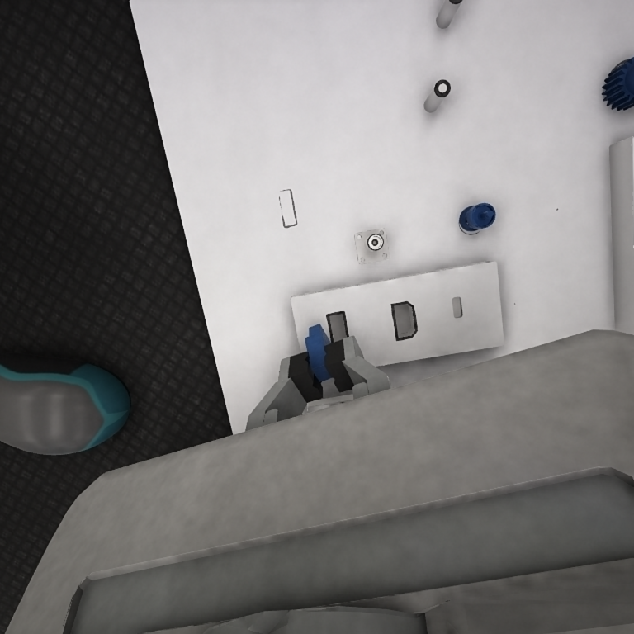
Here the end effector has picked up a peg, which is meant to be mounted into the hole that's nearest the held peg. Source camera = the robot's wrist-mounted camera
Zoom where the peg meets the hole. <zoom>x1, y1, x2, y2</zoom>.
<zoom>270, 290, 370, 390</zoom>
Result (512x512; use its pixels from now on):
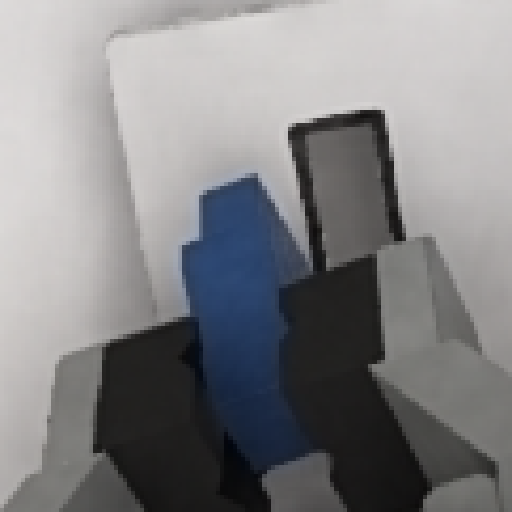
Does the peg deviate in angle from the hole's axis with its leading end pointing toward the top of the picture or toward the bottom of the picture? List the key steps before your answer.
Leading end at (264, 246)
20 mm back along its center line: (273, 385)
If it were straight, that would be at (262, 297)
The difference has a component of 94.3 px toward the bottom of the picture
At about 10.52 px/mm, that's 94.3 / 10.52 = 9.0 mm
Its back end leans asin(9.0 / 20) = 27° that way, so its leading end points toward the top of the picture
So: Up
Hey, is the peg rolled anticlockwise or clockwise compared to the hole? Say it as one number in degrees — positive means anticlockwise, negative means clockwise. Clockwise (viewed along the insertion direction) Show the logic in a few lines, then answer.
Across its leading end, its midline runs from (237, 256) to (292, 235)
Matched to the hole, that would run from (235, 250) to (294, 241)
So it's rolled about 15° anticlockwise
So: 15
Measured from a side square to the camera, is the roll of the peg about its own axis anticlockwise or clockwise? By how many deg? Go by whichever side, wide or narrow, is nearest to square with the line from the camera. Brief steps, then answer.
Across its leading end, its midline runs from (237, 256) to (292, 235)
Square to the camera, that would run from (234, 247) to (295, 244)
So it's rolled about 22° anticlockwise
So: 22° anticlockwise
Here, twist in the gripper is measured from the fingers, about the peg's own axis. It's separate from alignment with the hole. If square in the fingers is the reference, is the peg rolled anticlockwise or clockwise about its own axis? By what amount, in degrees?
1° anticlockwise
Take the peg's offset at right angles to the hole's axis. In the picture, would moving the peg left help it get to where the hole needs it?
No
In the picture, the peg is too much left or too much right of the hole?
Too much left
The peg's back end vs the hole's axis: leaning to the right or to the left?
Right
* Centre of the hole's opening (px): (352, 214)
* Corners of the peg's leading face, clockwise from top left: (199, 194), (255, 172), (327, 295), (273, 315)
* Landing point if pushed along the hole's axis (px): (266, 220)
